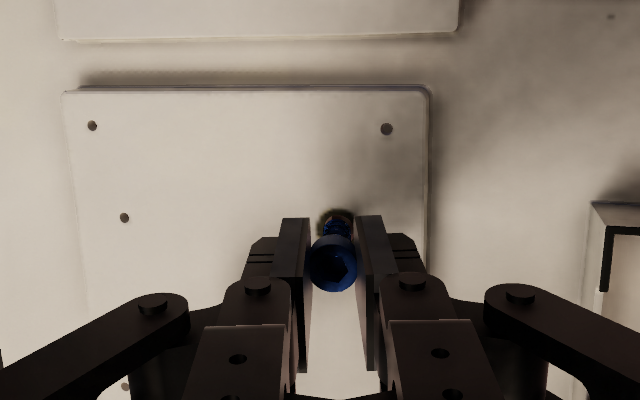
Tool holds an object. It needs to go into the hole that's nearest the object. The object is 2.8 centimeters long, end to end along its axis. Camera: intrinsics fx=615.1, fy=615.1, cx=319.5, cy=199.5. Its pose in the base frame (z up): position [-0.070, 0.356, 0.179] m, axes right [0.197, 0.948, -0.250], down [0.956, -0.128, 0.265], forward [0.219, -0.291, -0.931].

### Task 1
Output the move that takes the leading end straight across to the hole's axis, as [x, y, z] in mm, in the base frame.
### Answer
[0.2, 0.3, 0.0]
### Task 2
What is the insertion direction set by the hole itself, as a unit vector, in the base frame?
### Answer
[0.00, 0.00, -1.00]
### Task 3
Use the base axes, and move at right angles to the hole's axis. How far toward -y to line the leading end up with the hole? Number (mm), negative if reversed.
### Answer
-0.3
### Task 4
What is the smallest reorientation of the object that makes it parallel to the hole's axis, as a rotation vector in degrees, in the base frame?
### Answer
[11, -2, 0]
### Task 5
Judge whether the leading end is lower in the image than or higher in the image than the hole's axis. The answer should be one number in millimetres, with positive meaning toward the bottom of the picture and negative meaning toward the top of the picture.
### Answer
-0.1
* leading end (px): (337, 231)
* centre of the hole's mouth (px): (338, 230)
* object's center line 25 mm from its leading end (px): (333, 263)
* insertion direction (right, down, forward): [0.25, -0.27, 0.93]
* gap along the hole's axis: 1.0 mm
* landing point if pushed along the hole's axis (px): (337, 230)
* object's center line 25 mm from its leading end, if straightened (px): (314, 263)
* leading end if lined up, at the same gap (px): (338, 231)
